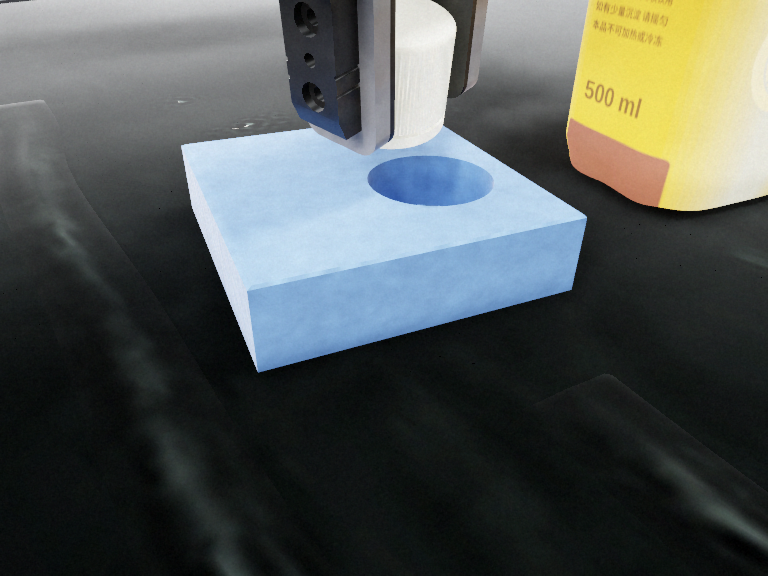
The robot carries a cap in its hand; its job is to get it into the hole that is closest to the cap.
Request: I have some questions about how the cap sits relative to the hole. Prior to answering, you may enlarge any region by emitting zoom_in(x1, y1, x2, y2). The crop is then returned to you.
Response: zoom_in(150, 0, 510, 360)
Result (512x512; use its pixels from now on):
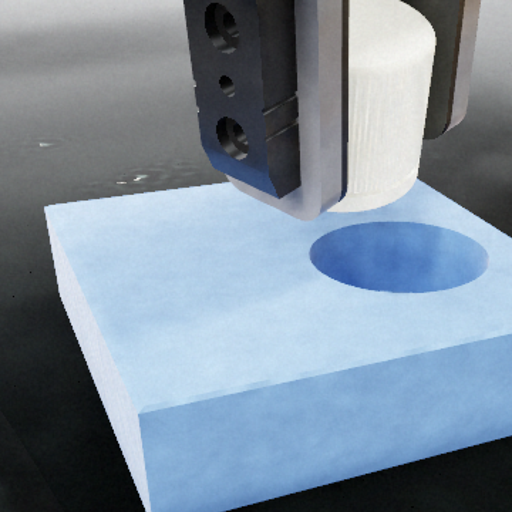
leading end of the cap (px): [336, 164]
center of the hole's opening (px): [398, 254]
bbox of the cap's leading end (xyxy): [256, 122, 417, 212]
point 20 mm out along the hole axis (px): [405, 141]
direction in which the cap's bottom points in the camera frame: [-0.05, 0.66, 0.75]
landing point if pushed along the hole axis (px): [335, 233]

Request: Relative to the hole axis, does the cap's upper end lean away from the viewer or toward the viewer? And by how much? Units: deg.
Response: 15° toward

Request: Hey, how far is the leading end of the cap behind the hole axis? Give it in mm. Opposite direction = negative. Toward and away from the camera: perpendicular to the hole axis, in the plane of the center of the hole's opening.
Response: 9

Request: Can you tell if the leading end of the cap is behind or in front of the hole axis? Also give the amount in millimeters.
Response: 9 mm behind

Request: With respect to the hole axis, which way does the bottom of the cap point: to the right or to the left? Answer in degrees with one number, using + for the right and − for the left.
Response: -3
